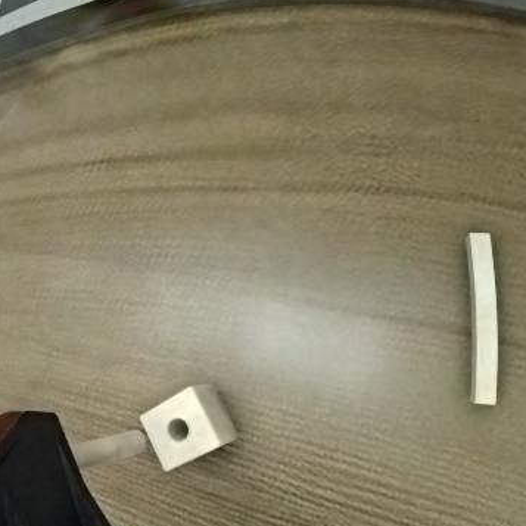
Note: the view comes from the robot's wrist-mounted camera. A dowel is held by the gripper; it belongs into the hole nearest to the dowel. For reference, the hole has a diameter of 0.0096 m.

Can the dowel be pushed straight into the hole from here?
Not yet. Swing the dowel's rear end 15° toward the viewer, pivoting on its leading end. Then slide it straight in.

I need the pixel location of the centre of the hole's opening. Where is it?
x=177, y=430

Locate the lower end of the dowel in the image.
x=137, y=441

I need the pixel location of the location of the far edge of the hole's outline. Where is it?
x=167, y=433

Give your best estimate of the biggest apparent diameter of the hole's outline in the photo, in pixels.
23 px

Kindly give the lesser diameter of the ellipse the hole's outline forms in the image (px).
21 px

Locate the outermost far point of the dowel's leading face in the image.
x=129, y=443

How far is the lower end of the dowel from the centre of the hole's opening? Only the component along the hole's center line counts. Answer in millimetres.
36.1 mm

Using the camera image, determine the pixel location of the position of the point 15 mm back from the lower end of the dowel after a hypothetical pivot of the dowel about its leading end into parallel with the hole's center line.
x=116, y=447

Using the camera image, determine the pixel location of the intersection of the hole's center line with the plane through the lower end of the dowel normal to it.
x=137, y=441

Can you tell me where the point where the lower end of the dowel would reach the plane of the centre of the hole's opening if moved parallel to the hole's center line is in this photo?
x=177, y=429
